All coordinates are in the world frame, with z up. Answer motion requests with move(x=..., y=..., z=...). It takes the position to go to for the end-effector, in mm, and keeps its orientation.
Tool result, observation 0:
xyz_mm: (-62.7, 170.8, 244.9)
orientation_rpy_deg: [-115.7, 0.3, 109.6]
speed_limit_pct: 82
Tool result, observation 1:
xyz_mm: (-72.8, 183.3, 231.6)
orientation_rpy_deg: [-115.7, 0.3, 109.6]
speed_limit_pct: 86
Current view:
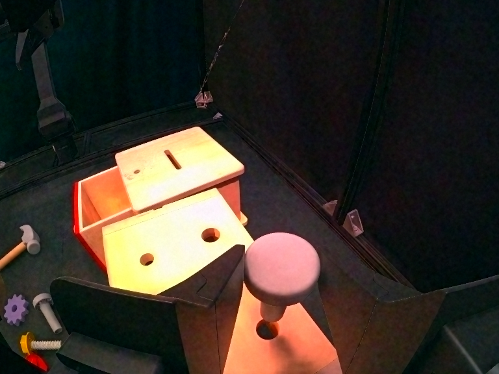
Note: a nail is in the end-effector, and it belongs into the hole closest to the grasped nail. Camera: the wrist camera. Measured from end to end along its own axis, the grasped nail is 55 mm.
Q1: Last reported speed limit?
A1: 86%
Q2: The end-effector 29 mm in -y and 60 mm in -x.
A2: move(x=-132.8, y=154.3, z=231.6)
